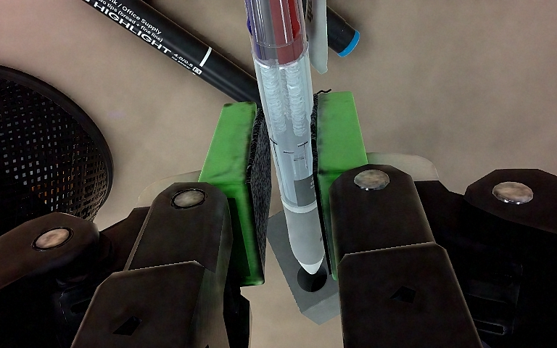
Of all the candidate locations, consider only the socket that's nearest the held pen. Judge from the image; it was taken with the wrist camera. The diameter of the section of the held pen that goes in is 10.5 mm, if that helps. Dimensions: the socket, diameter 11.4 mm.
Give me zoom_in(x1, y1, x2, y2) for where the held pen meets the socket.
zoom_in(240, 190, 370, 320)
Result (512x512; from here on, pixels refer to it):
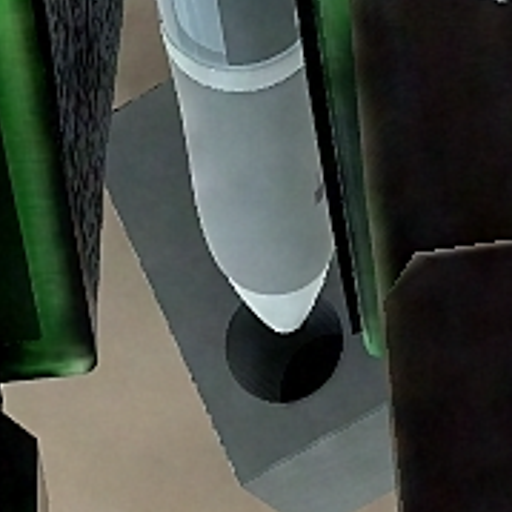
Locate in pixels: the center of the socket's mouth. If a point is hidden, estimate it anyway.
(283, 341)
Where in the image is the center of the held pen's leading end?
(285, 315)
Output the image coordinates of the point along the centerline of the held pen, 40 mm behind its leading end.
(252, 94)
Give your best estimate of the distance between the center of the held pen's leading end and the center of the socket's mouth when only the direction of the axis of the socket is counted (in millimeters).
13.6 mm
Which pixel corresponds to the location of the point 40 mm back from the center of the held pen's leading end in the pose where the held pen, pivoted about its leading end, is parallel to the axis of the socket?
(126, 163)
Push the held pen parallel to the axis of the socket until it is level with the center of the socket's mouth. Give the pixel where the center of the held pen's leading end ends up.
(326, 355)
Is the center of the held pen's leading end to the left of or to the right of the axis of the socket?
right
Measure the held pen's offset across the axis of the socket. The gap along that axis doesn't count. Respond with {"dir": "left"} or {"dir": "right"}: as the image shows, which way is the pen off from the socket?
{"dir": "right"}
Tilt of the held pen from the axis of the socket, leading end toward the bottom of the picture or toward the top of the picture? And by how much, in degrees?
down, 6°
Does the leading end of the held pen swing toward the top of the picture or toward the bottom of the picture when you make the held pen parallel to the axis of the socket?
up
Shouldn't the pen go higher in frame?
Yes
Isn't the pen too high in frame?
No
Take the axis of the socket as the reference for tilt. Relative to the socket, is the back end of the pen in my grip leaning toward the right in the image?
Yes
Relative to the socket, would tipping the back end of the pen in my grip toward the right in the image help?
No
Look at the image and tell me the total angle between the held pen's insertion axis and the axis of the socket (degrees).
15°
